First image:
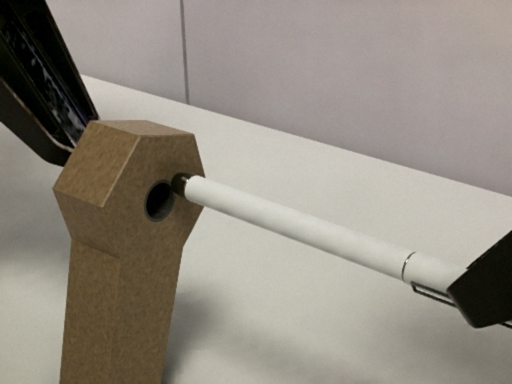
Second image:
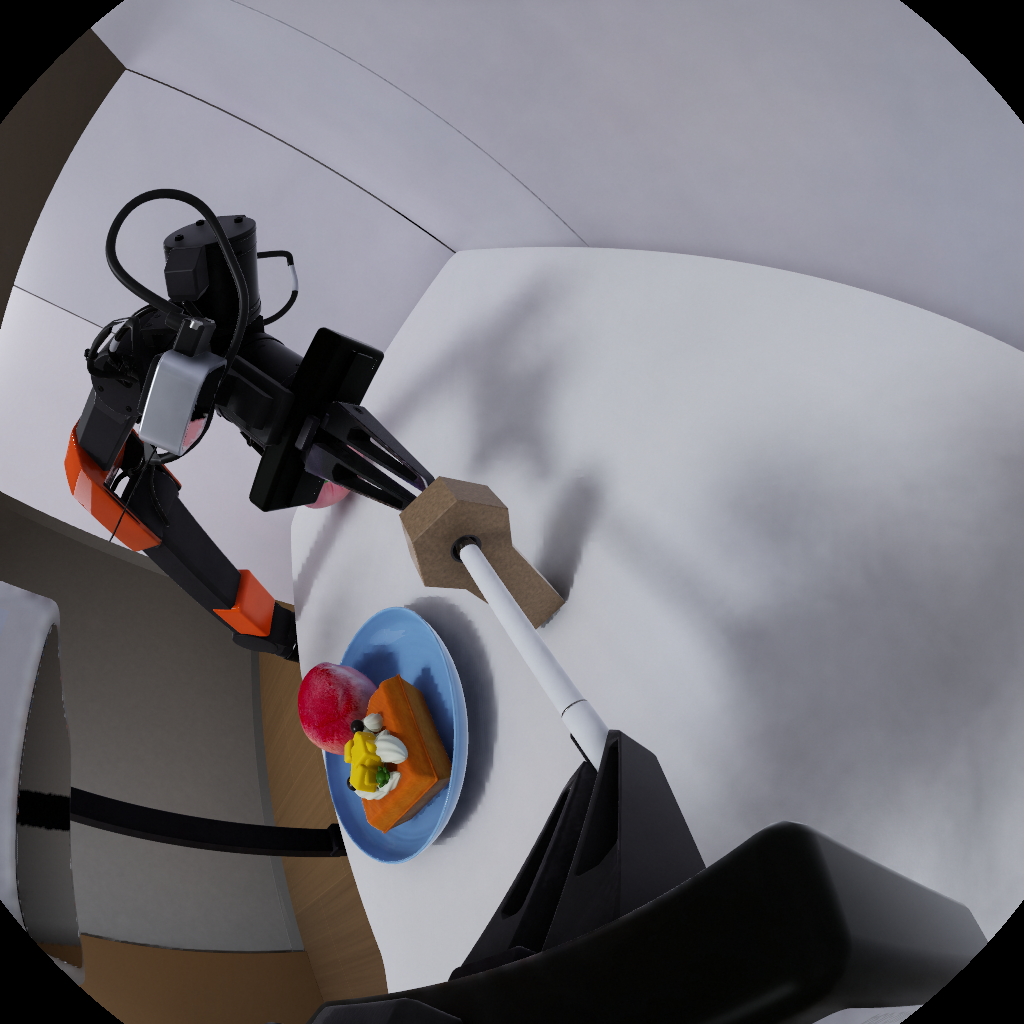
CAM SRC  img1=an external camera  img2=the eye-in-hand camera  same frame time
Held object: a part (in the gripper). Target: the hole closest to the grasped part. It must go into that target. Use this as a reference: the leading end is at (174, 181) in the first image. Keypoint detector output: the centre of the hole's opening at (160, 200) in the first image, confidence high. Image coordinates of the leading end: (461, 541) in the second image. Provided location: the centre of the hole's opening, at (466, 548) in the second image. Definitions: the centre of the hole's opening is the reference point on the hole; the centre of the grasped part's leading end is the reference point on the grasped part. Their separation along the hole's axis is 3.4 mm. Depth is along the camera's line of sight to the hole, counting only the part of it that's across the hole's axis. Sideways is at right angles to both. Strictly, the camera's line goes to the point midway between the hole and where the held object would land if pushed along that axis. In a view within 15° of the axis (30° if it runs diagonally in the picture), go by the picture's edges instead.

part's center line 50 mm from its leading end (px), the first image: (292, 224)
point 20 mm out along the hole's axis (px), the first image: (204, 216)
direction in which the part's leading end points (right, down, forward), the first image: [-0.76, -0.27, 0.60]
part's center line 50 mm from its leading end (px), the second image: (513, 619)
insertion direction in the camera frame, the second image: [-0.44, -0.47, 0.77]
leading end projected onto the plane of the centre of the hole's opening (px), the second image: (459, 536)
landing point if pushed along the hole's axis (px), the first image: (167, 178)
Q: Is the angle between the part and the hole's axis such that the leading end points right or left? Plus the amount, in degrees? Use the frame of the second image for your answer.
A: right, 0.7 degrees
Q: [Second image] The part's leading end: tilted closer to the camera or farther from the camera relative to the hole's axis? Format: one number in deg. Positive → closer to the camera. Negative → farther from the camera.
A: 1.1
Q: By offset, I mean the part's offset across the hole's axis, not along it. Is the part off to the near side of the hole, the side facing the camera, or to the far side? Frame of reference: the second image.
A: near
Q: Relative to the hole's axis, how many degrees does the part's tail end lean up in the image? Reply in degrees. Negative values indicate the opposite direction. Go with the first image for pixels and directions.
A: -1.2
